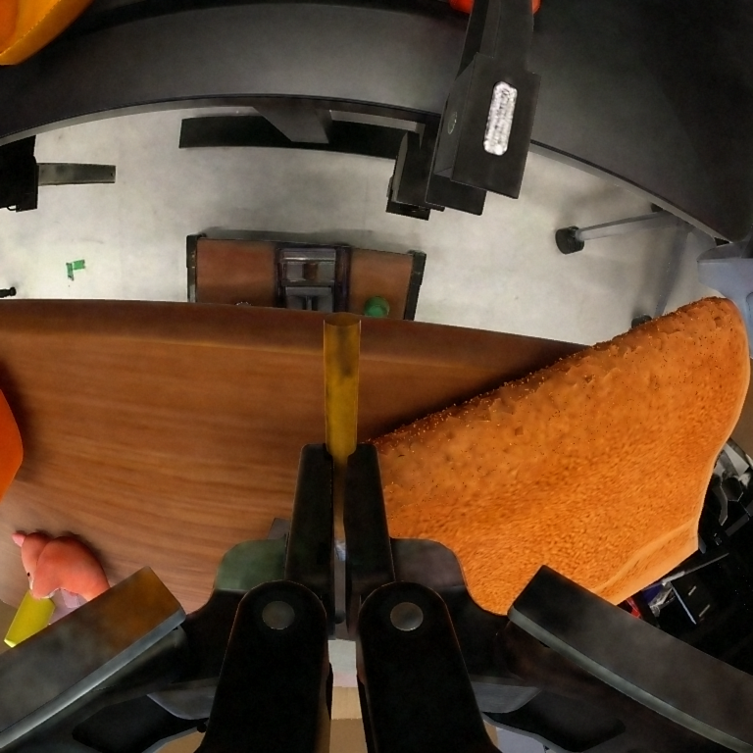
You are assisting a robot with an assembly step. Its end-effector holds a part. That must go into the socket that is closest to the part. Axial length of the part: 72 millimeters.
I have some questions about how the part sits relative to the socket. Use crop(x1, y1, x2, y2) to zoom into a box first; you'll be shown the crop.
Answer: crop(210, 450, 400, 640)
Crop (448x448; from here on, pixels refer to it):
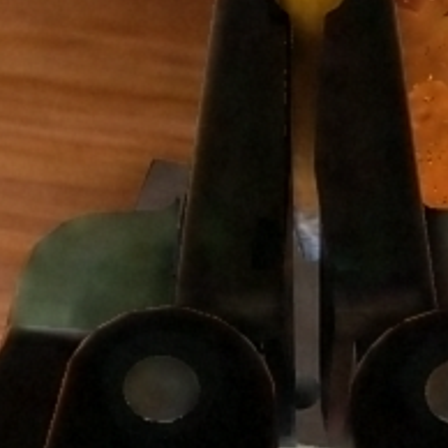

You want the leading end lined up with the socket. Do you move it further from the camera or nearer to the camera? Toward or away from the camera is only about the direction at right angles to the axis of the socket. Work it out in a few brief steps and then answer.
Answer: Leading end at [312, 249], socket at [297, 390]
Gap along the axis ≈ 33.2 mm
Pushed straight in, it lands at [298, 370]
Its miss has a component of 19.6 px further from the camera
Scale that way ≈ 5.63 px/mm
Offset = 19.6 / 5.63 = 3.5 mm
Answer: Nearer

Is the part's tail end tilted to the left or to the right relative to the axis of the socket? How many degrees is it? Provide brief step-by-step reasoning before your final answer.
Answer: Leading end at [312, 249]
30 mm back along its center line: [309, 89]
If it were straight, that would be at [332, 77]
The difference has a component of 21.3 px to the left
At about 10.07 px/mm, that's 21.3 / 10.07 = 2.1 mm
Its tail end leans asin(2.1 / 30) = 4° that way, so its leading end points to the right
Answer: 4° left

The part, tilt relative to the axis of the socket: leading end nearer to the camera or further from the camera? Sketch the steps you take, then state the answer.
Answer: Leading end at [312, 249]
30 mm back along its center line: [309, 89]
If it were straight, that would be at [332, 77]
The difference has a component of 14.1 px nearer to the camera
At about 6.84 px/mm, that's 14.1 / 6.84 = 2.1 mm
Its tail end leans asin(2.1 / 30) = 4° that way, so its leading end points further from the camera
Answer: Further

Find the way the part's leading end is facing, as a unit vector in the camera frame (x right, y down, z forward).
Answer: [-0.05, 0.86, 0.51]

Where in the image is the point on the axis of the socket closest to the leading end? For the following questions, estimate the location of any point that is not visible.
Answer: [310, 271]
